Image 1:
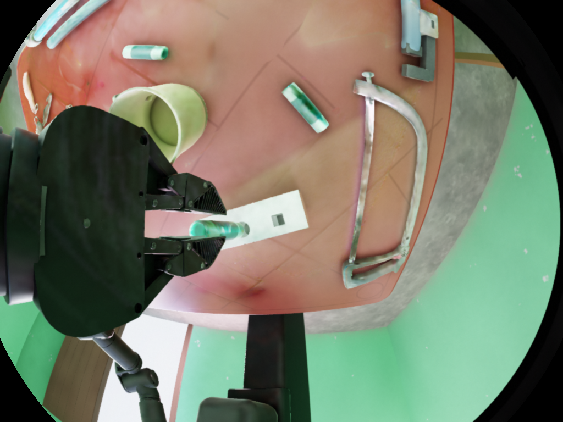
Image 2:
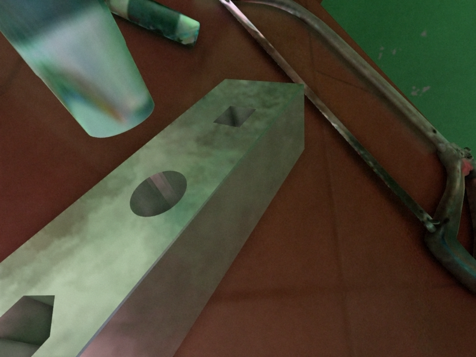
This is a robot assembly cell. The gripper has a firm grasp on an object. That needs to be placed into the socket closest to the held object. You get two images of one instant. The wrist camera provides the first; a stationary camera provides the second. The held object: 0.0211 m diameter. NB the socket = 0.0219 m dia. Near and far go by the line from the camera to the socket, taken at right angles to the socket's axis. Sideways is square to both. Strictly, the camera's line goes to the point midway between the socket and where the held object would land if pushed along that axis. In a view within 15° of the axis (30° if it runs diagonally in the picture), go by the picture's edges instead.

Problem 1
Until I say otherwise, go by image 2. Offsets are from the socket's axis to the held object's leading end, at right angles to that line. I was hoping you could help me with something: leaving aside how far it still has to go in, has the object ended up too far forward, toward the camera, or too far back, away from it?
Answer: back
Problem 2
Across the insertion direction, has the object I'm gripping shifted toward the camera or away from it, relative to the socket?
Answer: It has shifted away from the camera.
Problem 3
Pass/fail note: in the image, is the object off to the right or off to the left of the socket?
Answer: Off to the right
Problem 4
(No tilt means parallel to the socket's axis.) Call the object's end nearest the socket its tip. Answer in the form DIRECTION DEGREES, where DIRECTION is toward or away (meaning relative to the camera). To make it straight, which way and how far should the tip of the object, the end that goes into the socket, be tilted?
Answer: away 3
